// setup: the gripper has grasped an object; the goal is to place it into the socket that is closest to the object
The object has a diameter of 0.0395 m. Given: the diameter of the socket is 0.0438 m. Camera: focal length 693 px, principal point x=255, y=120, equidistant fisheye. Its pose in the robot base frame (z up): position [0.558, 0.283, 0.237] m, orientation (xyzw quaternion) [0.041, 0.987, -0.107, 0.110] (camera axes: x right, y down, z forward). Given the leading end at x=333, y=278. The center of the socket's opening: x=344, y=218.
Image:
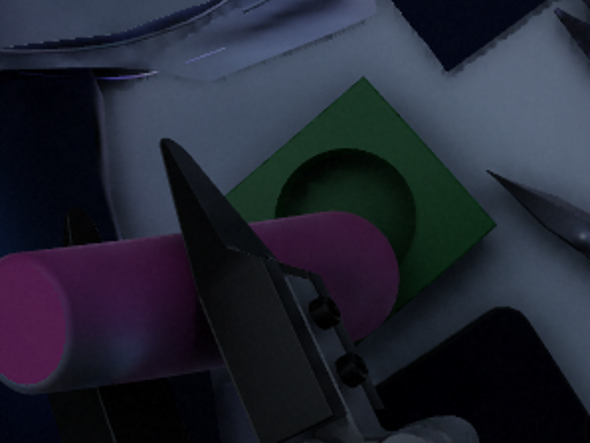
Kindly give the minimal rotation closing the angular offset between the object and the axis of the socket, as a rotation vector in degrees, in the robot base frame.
[2, -12, 0]
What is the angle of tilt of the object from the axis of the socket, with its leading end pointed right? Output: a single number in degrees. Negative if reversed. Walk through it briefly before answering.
Leading end at x=333, y=278
50 mm back along its center line: x=262, y=291
If it were straight, that would be at x=307, y=282
The difference has a component of 45.2 px left
At about 4.4 px/mm, that's 45.2 / 4.4 = 10.3 mm
Its rear end leans asin(10.3 / 50) = 12° that way, so its leading end points right
Answer: 12
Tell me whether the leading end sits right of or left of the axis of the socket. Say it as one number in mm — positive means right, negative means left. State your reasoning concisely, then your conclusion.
Leading end at x=333, y=278, socket at x=344, y=218
Gap along the axis ≈ 8.5 mm
Pushed straight in, it lands at x=336, y=277
Its miss has a component of 8.9 px left
Scale that way ≈ 3.26 px/mm
Offset = 8.9 / 3.26 = 2.7 mm
Answer: -2.7
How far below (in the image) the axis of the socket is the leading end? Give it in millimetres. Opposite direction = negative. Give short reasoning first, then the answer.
Leading end at x=333, y=278, socket at x=344, y=218
Gap along the axis ≈ 8.5 mm
Pushed straight in, it lands at x=336, y=277
Its miss has a component of 58.4 px down in the image
Scale that way ≈ 3.26 px/mm
Offset = 58.4 / 3.26 = 17.9 mm
Answer: 17.9
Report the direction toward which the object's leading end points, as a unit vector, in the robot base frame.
[-0.21, -0.03, -0.98]
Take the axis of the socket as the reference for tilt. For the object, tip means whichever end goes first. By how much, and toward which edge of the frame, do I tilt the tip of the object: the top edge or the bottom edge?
2° toward the bottom edge
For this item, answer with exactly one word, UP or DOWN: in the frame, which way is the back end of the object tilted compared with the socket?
DOWN
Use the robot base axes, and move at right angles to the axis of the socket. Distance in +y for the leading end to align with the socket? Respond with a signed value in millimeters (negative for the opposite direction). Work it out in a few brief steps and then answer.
Move right ≈ 2.7 mm, along [-1.00, 0.06, 0.00]
Move down in the image ≈ -17.9 mm, along [0.06, 1.00, 0.00]
y: 2.7 × 0.06 + -17.9 × 1.0 = -17.7 mm
Answer: -17.7
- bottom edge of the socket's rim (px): x=345, y=290
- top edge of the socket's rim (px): x=343, y=148
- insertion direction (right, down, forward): [0.23, 0.20, 0.95]
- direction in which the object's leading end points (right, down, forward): [0.42, 0.15, 0.89]
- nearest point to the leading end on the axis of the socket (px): x=341, y=217
